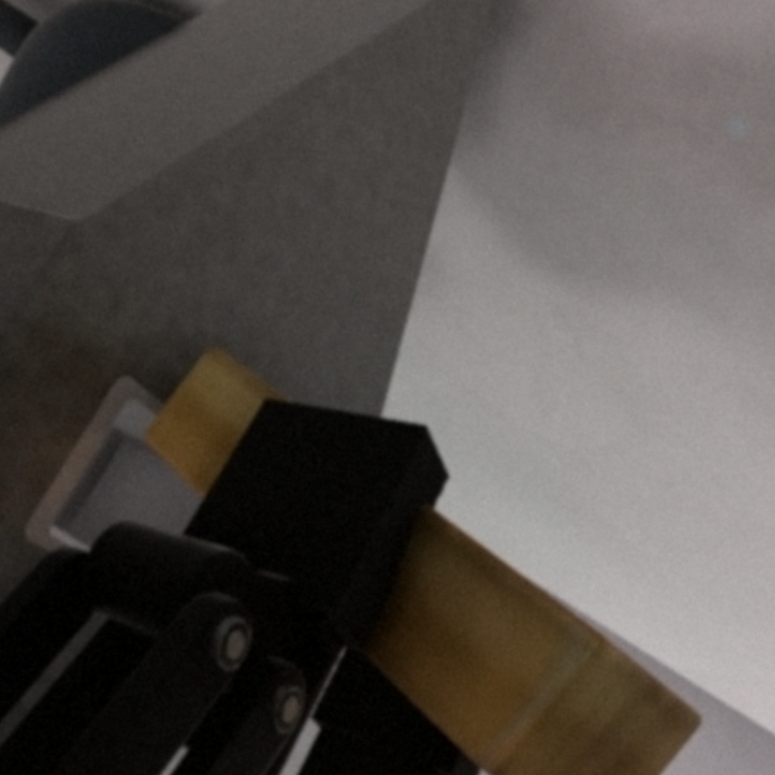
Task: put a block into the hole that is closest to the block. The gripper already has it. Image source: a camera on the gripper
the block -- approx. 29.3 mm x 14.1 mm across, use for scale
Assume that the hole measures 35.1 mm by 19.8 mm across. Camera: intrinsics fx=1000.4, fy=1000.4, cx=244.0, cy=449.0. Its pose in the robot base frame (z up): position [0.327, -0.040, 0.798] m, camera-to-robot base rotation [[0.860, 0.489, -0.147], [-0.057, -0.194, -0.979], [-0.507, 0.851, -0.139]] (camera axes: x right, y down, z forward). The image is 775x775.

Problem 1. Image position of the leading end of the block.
(246, 439)
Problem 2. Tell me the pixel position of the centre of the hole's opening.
(170, 516)
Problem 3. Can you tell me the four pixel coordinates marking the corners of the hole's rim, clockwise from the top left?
(130, 395), (271, 504), (203, 619), (45, 532)
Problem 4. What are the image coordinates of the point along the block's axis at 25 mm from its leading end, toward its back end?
(366, 540)
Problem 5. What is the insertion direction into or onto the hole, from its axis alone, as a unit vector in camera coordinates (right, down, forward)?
[-0.69, -0.30, 0.66]
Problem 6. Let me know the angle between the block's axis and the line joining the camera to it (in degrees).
44
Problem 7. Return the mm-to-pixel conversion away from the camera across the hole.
5.0
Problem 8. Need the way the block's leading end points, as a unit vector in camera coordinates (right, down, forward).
[-0.53, -0.46, 0.71]
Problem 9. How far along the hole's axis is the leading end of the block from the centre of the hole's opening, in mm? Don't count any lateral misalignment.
9.3 mm
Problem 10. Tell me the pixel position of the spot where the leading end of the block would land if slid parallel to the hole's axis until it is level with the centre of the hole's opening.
(198, 418)
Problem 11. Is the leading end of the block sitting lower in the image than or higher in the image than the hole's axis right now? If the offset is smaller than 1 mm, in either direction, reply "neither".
Higher
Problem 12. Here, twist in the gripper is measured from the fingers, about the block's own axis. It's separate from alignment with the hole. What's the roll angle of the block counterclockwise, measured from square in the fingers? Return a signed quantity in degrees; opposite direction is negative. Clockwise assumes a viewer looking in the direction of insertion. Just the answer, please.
16
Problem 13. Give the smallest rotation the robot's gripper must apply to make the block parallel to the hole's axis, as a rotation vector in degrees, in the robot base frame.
[-7, 10, -3]
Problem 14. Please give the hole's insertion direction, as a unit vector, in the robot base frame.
[-0.84, -0.55, 0.00]
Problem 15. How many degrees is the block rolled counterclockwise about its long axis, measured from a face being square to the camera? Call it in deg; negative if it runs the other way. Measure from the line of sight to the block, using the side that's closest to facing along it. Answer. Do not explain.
4
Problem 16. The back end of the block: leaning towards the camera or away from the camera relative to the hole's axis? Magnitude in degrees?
5 deg towards
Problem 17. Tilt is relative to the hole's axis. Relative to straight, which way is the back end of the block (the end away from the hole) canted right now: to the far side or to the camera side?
Camera side
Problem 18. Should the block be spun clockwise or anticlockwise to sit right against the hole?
clockwise
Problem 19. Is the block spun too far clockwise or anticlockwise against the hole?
anticlockwise
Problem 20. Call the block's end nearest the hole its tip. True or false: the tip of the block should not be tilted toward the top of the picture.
True
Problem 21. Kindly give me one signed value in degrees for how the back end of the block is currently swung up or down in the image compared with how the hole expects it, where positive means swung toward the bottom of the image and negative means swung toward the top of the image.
+12°
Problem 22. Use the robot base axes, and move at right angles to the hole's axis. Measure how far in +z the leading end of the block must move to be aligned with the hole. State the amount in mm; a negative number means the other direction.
13.1
